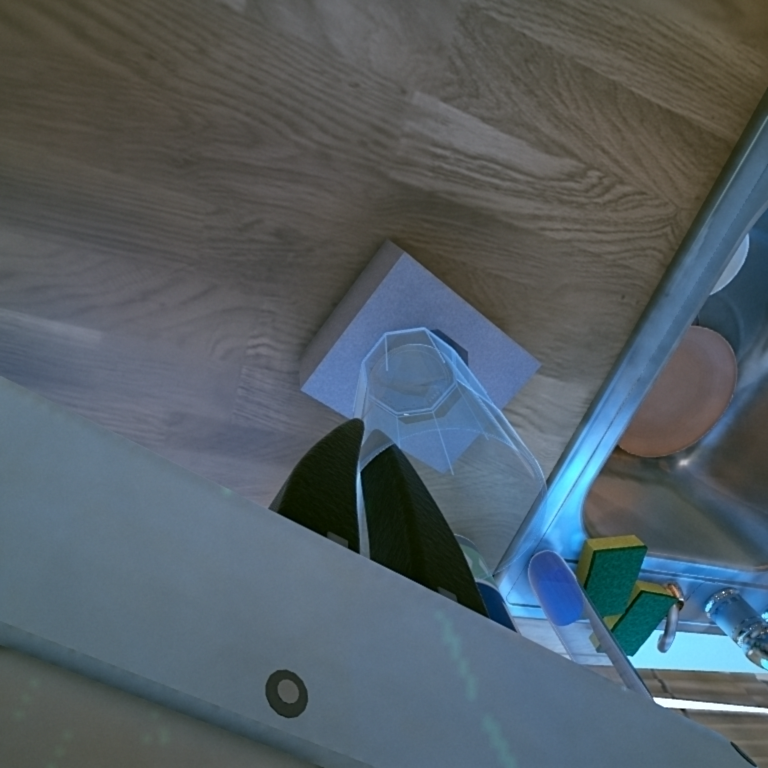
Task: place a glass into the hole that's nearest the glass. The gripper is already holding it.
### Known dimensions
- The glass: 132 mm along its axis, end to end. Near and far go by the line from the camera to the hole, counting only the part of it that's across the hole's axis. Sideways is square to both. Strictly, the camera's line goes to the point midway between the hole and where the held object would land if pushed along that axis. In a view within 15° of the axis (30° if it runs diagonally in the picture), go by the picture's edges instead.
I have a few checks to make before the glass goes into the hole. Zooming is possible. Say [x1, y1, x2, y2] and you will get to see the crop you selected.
[240, 220, 610, 590]
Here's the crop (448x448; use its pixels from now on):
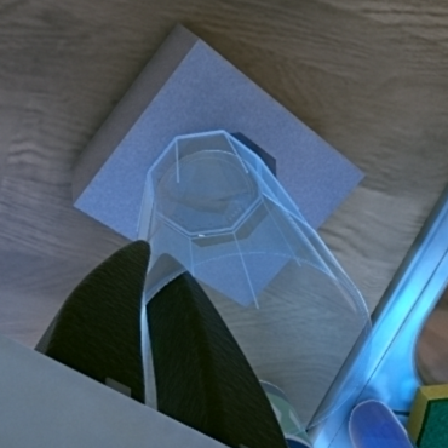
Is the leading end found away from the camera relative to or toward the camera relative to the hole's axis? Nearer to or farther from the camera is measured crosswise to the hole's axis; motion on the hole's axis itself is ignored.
toward
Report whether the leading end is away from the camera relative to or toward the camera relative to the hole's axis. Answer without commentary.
toward
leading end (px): (205, 184)
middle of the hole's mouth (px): (219, 192)
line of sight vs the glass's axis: 25°
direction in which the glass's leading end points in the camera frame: [-0.05, -0.43, 0.90]
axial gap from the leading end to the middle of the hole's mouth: 4.1 mm
